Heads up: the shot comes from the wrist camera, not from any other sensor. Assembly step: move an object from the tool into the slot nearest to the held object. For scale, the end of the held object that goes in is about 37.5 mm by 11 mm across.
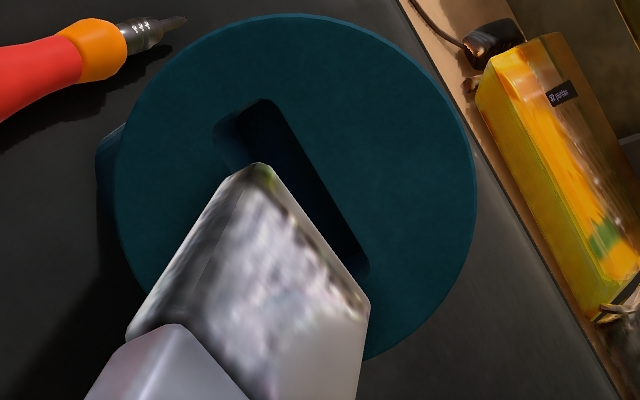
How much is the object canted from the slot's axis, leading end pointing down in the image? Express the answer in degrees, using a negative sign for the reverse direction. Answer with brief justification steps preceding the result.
Leading end at [301, 242]
30 mm back along its center line: [264, 348]
If it were straight, that would be at [283, 292]
The difference has a component of 60.4 px down in the image
At about 6.45 px/mm, that's 60.4 / 6.45 = 9.4 mm
Its tail end leans asin(9.4 / 30) = 18° that way, so its leading end points up in the image
Final answer: -18
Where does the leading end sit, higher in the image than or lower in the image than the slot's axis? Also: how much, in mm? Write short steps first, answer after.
Leading end at [301, 242], slot at [291, 202]
Gap along the axis ≈ 4.2 mm
Pushed straight in, it lands at [303, 236]
Its miss has a component of 34.0 px down in the image
Scale that way ≈ 5.11 px/mm
Offset = 34.0 / 5.11 = 6.7 mm
Final answer: Lower, 6.7 mm
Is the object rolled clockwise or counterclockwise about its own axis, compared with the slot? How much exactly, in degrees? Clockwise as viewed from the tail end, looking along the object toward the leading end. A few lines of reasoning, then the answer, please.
Across its leading end, its midline runs from [245, 166] to [353, 311]
Matched to the slot, that would run from [247, 165] to [351, 312]
So it's rolled about 1° counterclockwise
Final answer: Counterclockwise, 1°
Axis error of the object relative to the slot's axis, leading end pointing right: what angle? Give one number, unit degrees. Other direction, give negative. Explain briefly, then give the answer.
Leading end at [301, 242]
30 mm back along its center line: [264, 348]
If it were straight, that would be at [283, 292]
The difference has a component of 21.9 px left
At about 6.74 px/mm, that's 21.9 / 6.74 = 3.2 mm
Its tail end leans asin(3.2 / 30) = 6° that way, so its leading end points right
Final answer: 6
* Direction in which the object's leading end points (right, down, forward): [0.17, -0.48, 0.86]
